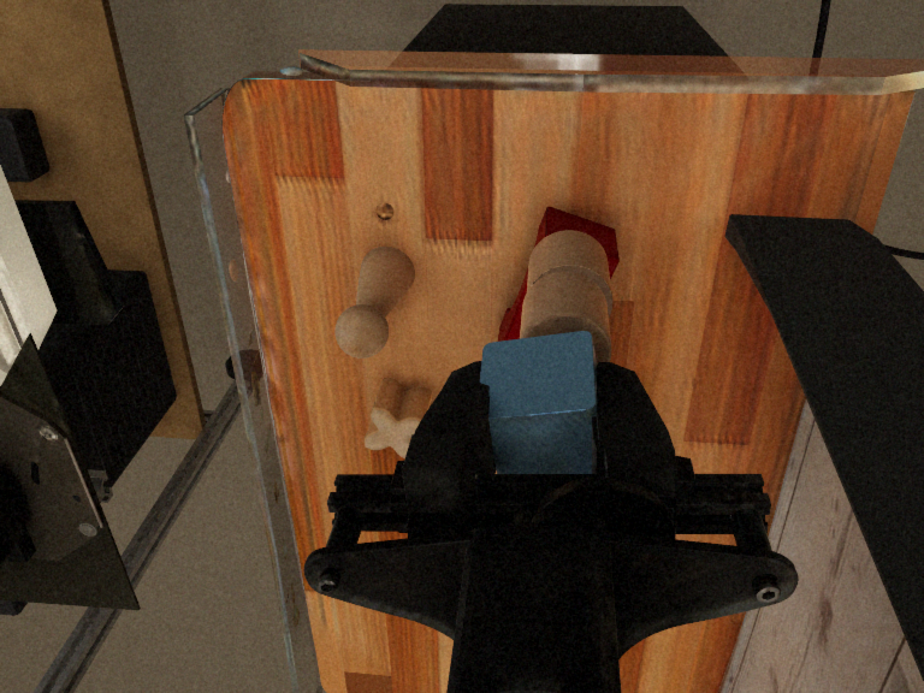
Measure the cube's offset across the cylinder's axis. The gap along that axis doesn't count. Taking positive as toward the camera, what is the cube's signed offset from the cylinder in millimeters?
+4.6 mm
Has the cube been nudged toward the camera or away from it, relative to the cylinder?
Toward it
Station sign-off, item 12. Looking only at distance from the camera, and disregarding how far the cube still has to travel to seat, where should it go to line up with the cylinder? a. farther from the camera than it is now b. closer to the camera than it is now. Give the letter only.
a
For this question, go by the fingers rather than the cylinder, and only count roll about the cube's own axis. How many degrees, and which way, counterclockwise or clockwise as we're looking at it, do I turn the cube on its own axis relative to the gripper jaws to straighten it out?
8 degrees clockwise
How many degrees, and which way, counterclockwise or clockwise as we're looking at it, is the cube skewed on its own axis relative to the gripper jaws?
8 degrees counterclockwise
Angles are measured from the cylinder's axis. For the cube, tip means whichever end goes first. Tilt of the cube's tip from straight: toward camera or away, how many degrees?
Toward, 11°
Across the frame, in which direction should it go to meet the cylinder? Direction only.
right
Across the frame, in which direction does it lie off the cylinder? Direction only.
left
